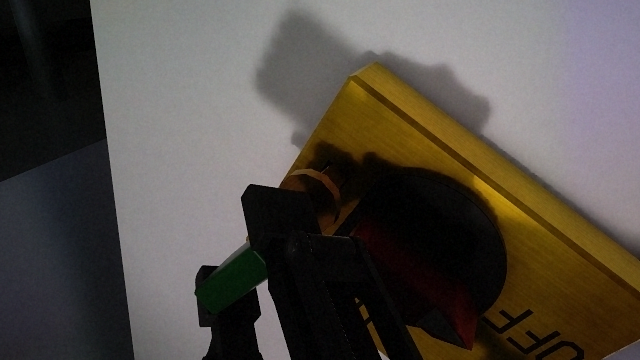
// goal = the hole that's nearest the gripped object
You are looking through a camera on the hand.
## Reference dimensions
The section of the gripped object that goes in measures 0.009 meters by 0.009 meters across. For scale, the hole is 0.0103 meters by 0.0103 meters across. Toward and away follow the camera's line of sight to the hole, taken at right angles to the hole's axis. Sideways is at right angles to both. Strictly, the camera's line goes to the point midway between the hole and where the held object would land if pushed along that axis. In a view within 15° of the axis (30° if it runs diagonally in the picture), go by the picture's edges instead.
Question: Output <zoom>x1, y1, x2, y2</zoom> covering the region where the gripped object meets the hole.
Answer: <zoom>290, 130, 390, 230</zoom>
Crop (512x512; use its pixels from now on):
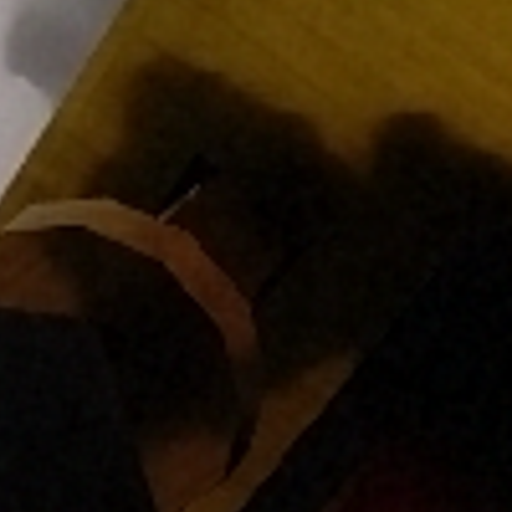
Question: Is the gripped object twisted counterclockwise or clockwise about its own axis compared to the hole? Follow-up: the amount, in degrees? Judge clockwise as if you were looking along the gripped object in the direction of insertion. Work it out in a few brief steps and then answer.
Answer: Across its leading end, its midline runs from [196, 190] to [261, 264]
Matched to the hole, that would run from [190, 197] to [267, 258]
So it's rolled about 13° clockwise
Final answer: 13° clockwise
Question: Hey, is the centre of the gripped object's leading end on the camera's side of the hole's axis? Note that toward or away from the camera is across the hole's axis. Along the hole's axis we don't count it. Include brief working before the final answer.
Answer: Leading end at [228, 227], hole at [218, 245]
Gap along the axis ≈ 1.8 mm
Pushed straight in, it lands at [237, 219]
Its miss has a component of 31.8 px towards the camera
Scale that way ≈ 10.05 px/mm
Offset = 31.8 / 10.05 = 3.2 mm
Final answer: Yes
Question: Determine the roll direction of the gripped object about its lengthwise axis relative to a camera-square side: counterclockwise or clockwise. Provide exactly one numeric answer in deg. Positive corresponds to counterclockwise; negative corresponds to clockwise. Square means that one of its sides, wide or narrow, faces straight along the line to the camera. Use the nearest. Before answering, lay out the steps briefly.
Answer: Across its leading end, its midline runs from [196, 190] to [261, 264]
Square to the camera, that would run from [193, 194] to [264, 261]
So it's rolled about 6° clockwise
Final answer: -6
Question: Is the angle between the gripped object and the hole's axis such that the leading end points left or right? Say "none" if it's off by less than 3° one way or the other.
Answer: none
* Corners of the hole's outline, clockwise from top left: [199, 161], [301, 241], [236, 326], [138, 248]
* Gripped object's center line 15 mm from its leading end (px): [153, 307]
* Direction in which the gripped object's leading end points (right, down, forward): [0.41, -0.41, 0.81]
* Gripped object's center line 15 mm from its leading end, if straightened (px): [153, 307]
